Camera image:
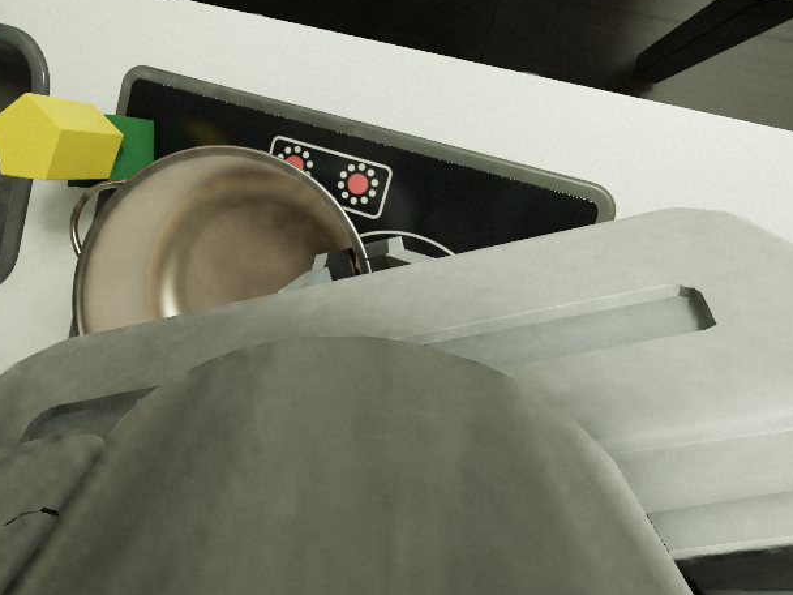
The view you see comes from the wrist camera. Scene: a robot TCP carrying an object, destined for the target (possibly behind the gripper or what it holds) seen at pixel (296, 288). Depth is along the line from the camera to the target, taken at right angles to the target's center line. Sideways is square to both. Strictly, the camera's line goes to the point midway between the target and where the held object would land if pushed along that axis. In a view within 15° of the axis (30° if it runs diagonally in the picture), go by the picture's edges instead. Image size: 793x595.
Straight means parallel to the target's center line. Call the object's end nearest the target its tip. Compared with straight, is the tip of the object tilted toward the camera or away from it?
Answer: The tip is tilted 7° away from the camera.

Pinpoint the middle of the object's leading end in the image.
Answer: (261, 283)

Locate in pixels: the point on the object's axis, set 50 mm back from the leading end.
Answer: (218, 304)

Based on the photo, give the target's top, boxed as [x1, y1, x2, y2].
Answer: [74, 76, 602, 539]

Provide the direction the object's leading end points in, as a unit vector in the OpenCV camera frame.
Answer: [0.17, 0.03, 0.99]

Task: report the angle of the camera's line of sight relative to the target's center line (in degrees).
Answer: 25°

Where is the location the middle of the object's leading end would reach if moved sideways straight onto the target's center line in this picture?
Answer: (270, 305)

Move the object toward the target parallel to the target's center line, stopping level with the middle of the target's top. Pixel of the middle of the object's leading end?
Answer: (288, 269)
